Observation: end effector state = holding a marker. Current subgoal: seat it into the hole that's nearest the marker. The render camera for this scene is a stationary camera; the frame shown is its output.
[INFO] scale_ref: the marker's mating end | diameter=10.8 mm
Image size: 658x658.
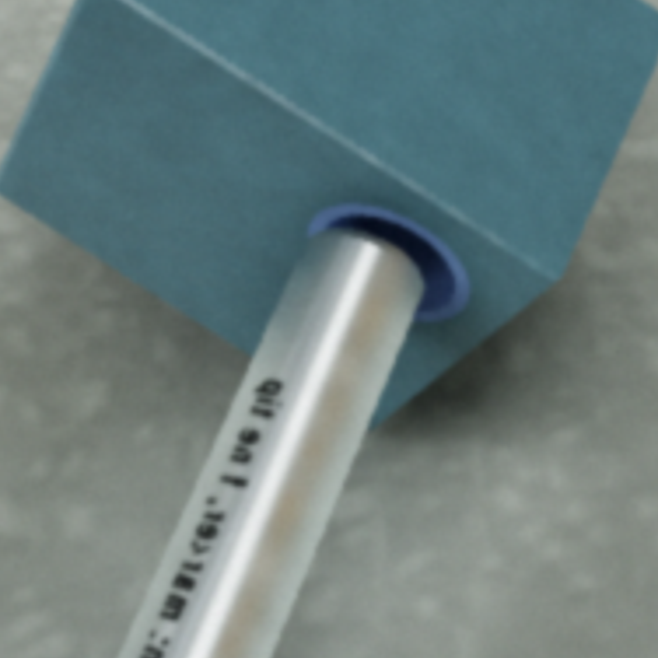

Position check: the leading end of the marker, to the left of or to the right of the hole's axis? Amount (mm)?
left, 1.7 mm

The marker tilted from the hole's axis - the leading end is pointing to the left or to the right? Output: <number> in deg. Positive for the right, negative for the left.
-4

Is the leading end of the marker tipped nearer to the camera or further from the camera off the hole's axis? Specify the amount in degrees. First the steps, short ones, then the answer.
If it were straight, the marker would be seen about 57° from end-on
It's seen about 66° from end-on
Its rear end leans 66 - 57 = 9° further from the camera, so its leading end points nearer to the camera
=> nearer, 9°

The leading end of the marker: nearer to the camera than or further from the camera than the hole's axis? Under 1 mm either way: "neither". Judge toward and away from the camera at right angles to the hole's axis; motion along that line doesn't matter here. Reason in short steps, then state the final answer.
Leading end at (368, 256), hole at (387, 264)
Gap along the axis ≈ 1.9 mm
Pushed straight in, it lands at (377, 240)
Its miss has a component of 17.1 px nearer to the camera
Scale that way ≈ 6.4 px/mm
Offset = 17.1 / 6.4 = 2.7 mm
=> nearer
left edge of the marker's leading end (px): (310, 231)
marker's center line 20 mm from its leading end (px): (278, 465)
